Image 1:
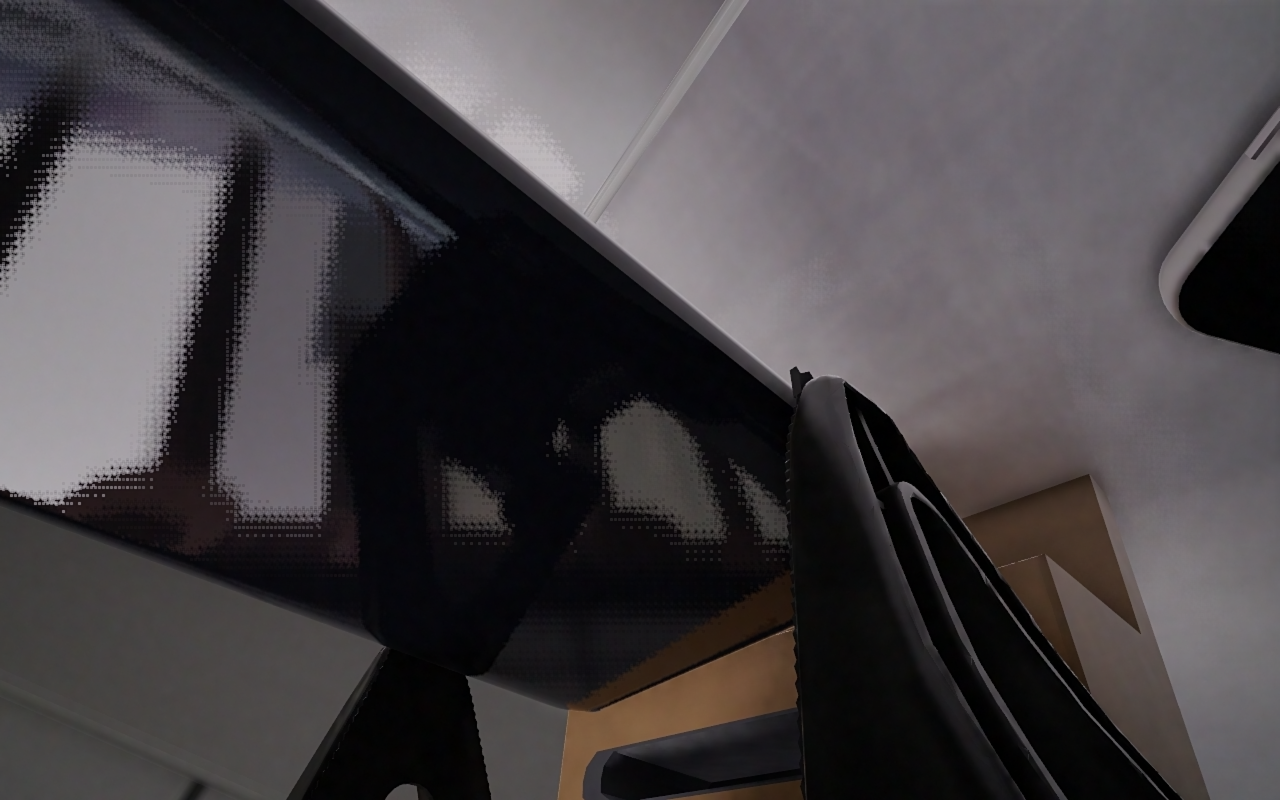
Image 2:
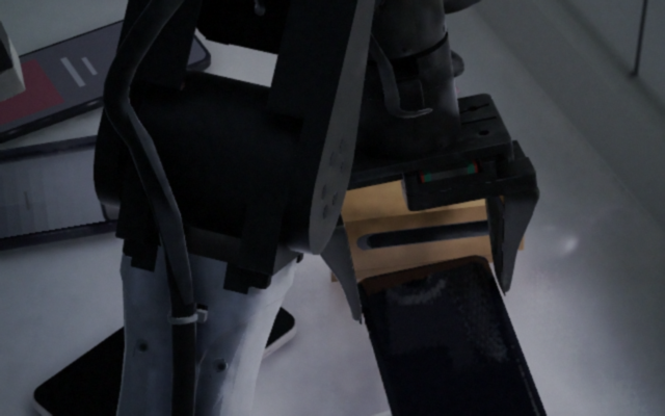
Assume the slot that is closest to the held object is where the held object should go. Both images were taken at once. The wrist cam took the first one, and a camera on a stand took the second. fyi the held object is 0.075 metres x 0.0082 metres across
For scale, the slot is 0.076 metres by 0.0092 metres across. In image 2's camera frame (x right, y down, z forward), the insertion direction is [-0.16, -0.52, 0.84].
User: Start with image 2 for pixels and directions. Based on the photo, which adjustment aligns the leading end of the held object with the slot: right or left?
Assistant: right
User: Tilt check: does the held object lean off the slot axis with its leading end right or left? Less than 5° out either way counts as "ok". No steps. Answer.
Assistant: ok
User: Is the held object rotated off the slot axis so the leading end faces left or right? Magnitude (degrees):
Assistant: 0.8° right
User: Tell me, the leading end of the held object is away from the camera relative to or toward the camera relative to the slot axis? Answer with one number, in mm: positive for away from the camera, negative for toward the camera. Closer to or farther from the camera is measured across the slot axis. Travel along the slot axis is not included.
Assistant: 7.7
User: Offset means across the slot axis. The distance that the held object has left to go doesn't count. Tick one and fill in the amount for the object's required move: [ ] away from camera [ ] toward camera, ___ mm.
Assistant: Toward camera, 7.7 mm
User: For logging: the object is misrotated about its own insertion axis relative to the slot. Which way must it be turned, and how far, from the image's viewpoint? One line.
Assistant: clockwise 6.3 degrees
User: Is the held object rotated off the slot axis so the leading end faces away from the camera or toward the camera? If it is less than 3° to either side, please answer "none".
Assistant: none
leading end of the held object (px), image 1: [738, 635]
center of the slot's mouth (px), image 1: [752, 750]
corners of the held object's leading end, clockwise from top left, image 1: [592, 682], [933, 524], [948, 567], [591, 719]
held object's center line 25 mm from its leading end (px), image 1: [619, 574]
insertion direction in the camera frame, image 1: [0.72, 0.48, 0.50]
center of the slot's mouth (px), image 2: [433, 233]
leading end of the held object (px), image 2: [419, 269]
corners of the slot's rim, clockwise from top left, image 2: [366, 234], [500, 218], [500, 232], [366, 248]
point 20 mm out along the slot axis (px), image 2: [440, 253]
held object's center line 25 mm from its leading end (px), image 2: [428, 294]
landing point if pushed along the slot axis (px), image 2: [413, 253]
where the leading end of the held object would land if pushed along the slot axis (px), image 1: [804, 667]
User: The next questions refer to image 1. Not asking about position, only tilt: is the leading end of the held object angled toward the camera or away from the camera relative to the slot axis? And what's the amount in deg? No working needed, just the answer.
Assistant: 0.2° away
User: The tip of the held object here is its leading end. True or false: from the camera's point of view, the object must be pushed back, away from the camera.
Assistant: True
